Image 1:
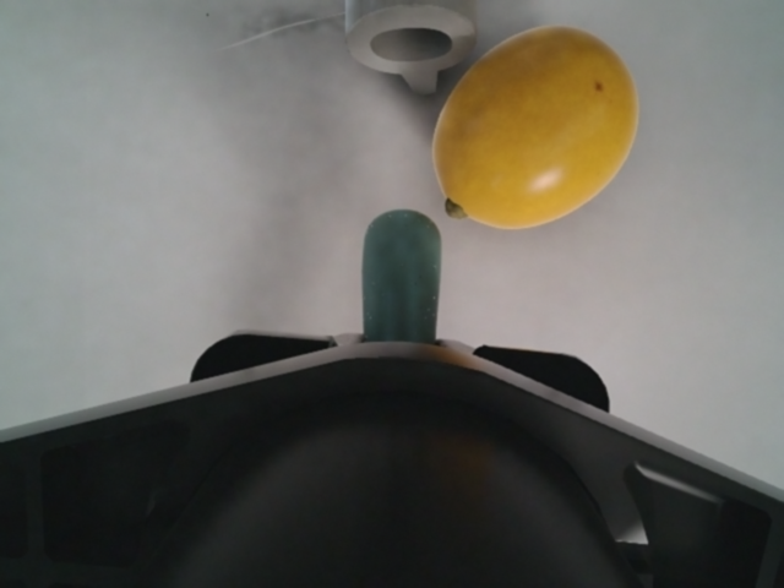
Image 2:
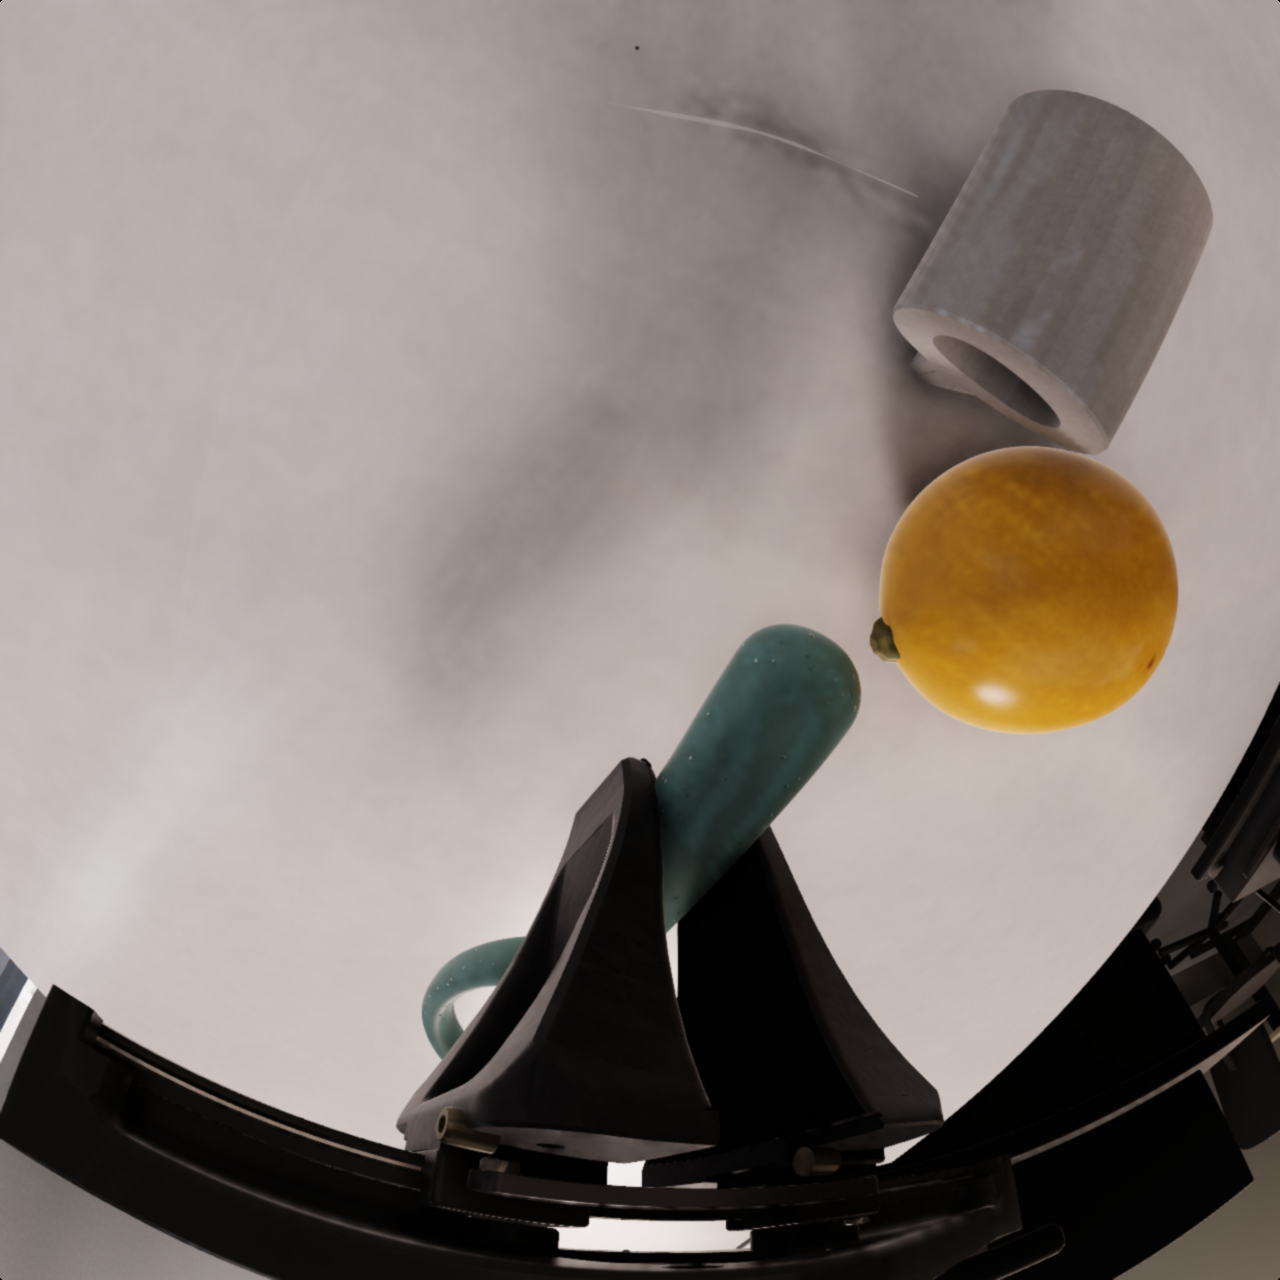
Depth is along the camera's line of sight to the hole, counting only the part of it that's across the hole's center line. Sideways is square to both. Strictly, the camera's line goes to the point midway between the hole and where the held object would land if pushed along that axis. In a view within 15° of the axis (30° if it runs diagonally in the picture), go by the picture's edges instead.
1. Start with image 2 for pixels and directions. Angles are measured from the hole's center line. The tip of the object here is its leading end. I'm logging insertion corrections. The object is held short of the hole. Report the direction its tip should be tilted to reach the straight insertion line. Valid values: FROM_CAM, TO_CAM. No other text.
TO_CAM
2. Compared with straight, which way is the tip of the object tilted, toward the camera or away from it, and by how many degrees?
Away from the camera, 5°
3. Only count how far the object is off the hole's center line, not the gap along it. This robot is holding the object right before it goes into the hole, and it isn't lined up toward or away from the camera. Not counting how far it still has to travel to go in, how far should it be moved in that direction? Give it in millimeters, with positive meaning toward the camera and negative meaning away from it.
-3.1 mm
